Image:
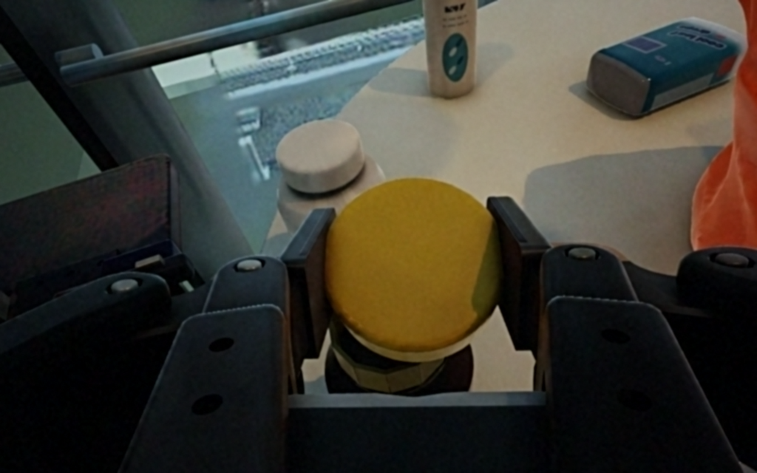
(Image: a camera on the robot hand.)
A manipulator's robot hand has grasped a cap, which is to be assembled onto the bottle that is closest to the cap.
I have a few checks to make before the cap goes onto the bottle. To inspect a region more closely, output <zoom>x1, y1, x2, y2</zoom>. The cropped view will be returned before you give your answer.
<zoom>280, 110, 620, 450</zoom>
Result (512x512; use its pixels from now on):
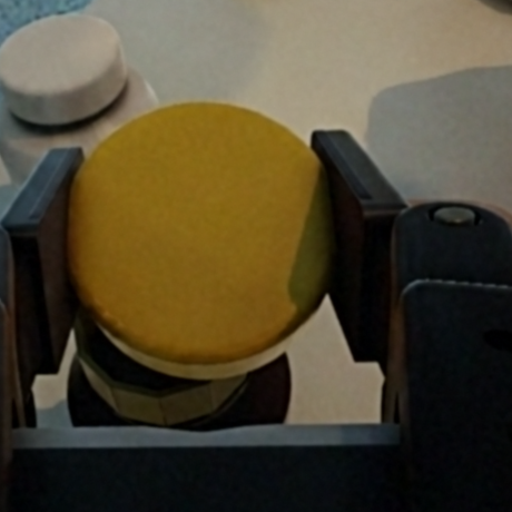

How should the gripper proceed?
Swing the cap's top 18° to the far side, pivoting on its lower end. Shift the cap 9 mm left and 4 mm to the far side. Then guide it straight on.

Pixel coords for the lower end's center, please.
(201, 253)

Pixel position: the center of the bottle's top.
(159, 310)

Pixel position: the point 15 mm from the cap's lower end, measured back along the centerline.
(199, 221)

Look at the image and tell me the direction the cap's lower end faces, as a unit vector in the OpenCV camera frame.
[0.09, 0.41, 0.91]

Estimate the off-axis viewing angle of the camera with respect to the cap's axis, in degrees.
19°

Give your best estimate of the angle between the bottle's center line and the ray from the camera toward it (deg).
32°

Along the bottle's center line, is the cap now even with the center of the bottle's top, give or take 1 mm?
No

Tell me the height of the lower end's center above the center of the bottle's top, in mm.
22 mm

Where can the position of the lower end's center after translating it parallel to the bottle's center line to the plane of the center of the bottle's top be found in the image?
(210, 320)
